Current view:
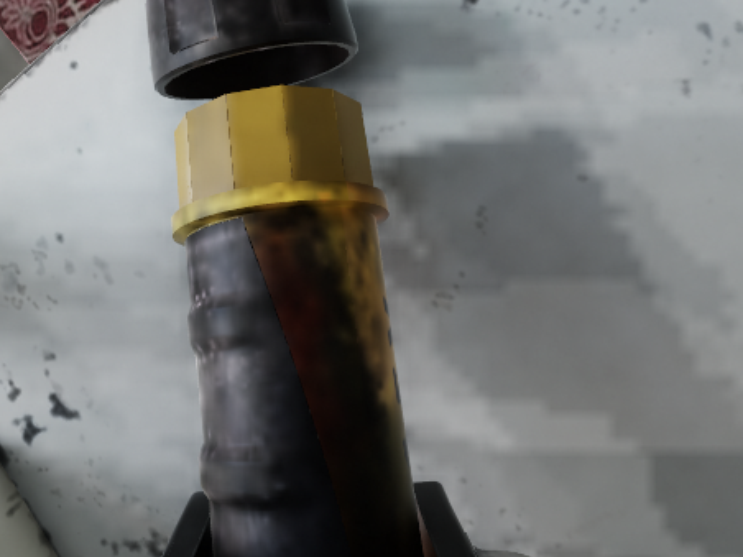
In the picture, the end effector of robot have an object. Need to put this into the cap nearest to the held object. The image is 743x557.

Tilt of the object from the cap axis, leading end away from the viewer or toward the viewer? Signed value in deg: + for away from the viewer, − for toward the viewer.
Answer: 14

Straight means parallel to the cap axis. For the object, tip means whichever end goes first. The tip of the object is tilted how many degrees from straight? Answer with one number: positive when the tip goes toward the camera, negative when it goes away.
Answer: -14°

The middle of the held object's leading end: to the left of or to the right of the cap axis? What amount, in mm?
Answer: 1 mm right

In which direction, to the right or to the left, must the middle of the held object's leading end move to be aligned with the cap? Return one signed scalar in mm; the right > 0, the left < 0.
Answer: -1

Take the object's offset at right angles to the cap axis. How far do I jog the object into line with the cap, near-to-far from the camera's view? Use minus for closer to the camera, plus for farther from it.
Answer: +6 mm

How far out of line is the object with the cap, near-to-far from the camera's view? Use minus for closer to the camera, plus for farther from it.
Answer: -6 mm

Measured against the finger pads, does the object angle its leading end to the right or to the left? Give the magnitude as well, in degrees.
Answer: 2° left
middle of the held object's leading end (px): (269, 126)
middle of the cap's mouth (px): (256, 74)
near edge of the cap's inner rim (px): (251, 51)
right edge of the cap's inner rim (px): (348, 55)
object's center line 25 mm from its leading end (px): (280, 225)
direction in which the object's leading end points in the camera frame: [-0.10, -0.95, 0.28]
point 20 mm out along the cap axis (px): (272, 151)
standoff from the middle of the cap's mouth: 14 mm
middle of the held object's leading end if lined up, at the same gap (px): (267, 129)
